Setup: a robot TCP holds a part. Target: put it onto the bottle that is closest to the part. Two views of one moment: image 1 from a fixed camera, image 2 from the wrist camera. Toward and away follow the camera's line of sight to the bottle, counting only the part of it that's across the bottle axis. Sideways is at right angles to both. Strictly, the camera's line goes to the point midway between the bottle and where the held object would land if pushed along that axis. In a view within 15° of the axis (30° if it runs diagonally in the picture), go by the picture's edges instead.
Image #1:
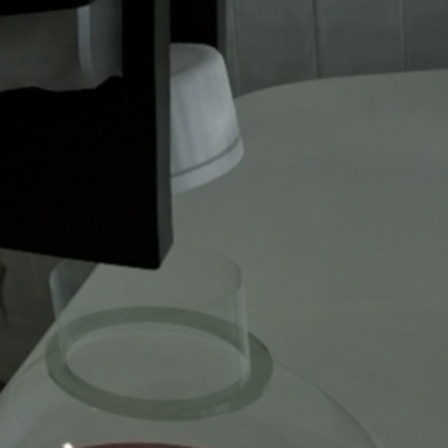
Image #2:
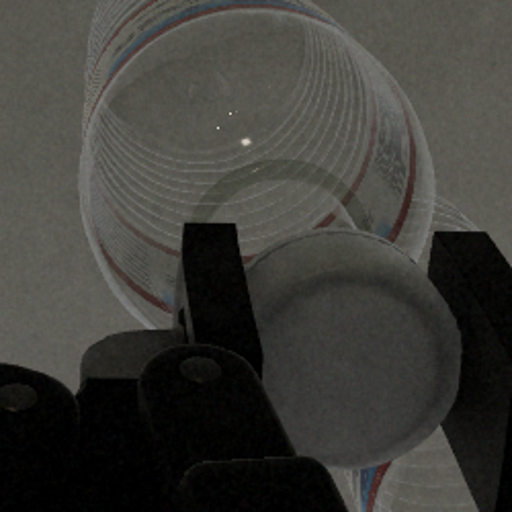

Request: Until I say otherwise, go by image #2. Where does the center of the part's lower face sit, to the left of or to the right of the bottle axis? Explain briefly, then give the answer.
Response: Leading end at [329, 329], bottle at [279, 253]
Gap along the axis ≈ 30.8 mm
Pushed straight on, it lands at [294, 248]
Its miss has a component of 15.8 px to the right
Scale that way ≈ 6.49 px/mm
Offset = 15.8 / 6.49 = 2.4 mm
Answer: right

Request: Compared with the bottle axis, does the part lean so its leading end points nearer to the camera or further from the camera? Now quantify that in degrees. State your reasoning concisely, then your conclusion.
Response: If it were straight, the part would be seen about 26° from end-on
It's seen about 21° from end-on
Its tail end leans 26 - 21 = 5° nearer to the camera, so its leading end points further from the camera
Answer: further, 5°
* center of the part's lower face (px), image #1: [124, 166]
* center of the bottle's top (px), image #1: [149, 352]
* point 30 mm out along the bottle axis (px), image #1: [126, 177]
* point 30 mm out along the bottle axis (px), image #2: [310, 332]
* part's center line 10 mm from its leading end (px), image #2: [343, 356]
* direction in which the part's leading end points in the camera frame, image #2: [0.01, -0.20, 0.98]
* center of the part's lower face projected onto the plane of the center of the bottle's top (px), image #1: [147, 344]

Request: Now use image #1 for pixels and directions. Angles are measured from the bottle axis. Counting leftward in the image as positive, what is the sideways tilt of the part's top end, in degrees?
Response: 5°

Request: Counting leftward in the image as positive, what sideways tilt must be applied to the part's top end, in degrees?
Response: -5°
